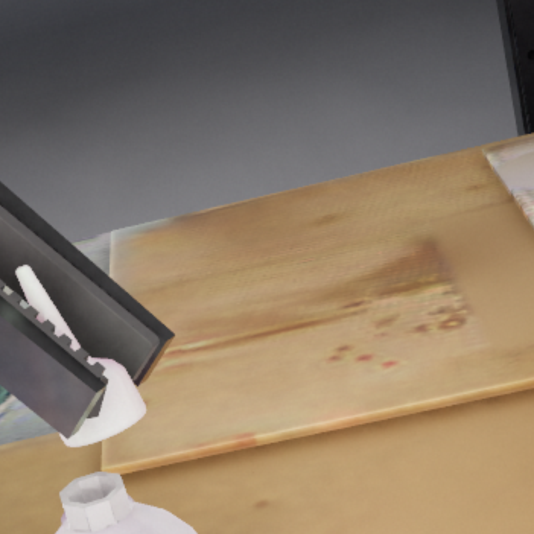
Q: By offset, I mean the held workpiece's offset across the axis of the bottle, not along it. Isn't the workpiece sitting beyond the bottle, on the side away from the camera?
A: Yes
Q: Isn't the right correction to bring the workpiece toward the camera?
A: Yes
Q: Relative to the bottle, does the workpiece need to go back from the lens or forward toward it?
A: Forward toward the lens, 4.8 mm.
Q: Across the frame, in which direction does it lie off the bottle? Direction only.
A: right
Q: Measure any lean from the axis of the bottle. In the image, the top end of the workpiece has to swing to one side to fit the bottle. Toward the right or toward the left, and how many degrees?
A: Toward the right, 11°
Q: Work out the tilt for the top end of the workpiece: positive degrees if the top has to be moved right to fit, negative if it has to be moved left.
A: +11°
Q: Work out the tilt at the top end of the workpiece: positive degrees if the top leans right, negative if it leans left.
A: -11°
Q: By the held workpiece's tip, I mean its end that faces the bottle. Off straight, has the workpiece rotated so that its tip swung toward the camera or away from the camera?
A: Toward the camera
